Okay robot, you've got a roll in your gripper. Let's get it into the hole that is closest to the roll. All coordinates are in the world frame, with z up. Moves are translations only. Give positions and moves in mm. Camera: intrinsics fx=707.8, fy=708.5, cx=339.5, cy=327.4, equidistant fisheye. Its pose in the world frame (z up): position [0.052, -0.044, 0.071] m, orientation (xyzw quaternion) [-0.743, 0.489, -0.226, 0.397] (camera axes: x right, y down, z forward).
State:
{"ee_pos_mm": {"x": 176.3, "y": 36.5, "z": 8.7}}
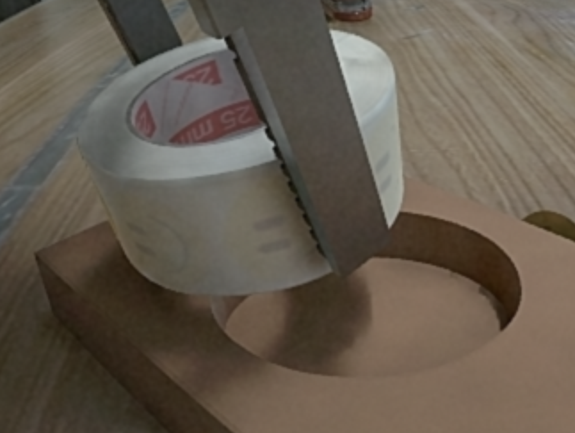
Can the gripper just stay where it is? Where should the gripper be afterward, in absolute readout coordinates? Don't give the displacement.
{"x": 176.3, "y": 36.5, "z": 8.7}
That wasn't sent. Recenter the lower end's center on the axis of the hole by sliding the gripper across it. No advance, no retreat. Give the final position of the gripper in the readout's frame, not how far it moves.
{"x": 176.8, "y": 10.7, "z": 8.7}
